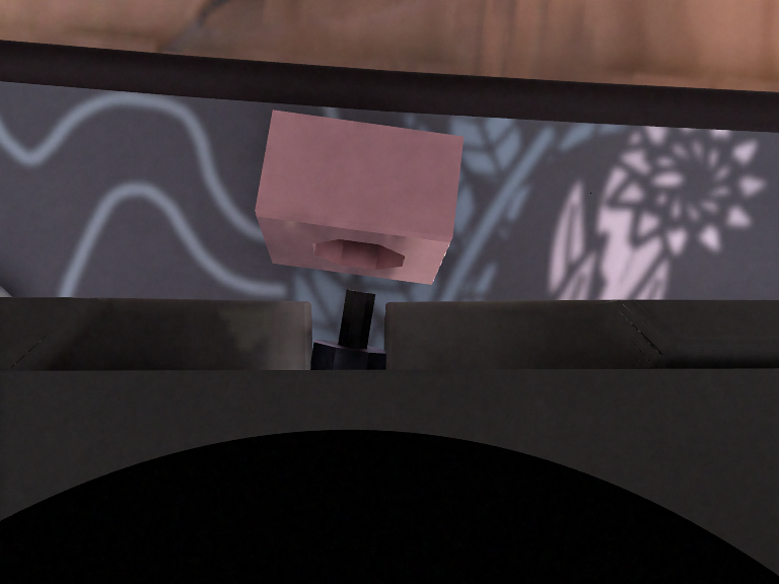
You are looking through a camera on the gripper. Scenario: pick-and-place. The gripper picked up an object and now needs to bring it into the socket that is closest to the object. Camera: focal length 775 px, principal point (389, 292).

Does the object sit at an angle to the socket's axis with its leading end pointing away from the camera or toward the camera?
Toward
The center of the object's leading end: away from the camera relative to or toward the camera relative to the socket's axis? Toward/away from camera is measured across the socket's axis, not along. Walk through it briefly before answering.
Leading end at (361, 291), socket at (358, 255)
Gap along the axis ≈ 2.9 mm
Pushed straight in, it lands at (364, 269)
Its miss has a component of 13.0 px away from the camera
Scale that way ≈ 2.2 px/mm
Offset = 13.0 / 2.2 = 5.9 mm
So: Away
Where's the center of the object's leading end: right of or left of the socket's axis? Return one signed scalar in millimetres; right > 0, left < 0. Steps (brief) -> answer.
Leading end at (361, 291), socket at (358, 255)
Gap along the axis ≈ 2.9 mm
Pushed straight in, it lands at (364, 269)
Its miss has a component of 7.3 px right
Scale that way ≈ 8.13 px/mm
Offset = 7.3 / 8.13 = 0.9 mm
So: 0.9
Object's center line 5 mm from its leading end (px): (354, 330)
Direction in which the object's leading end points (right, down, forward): [0.16, -0.99, -0.01]
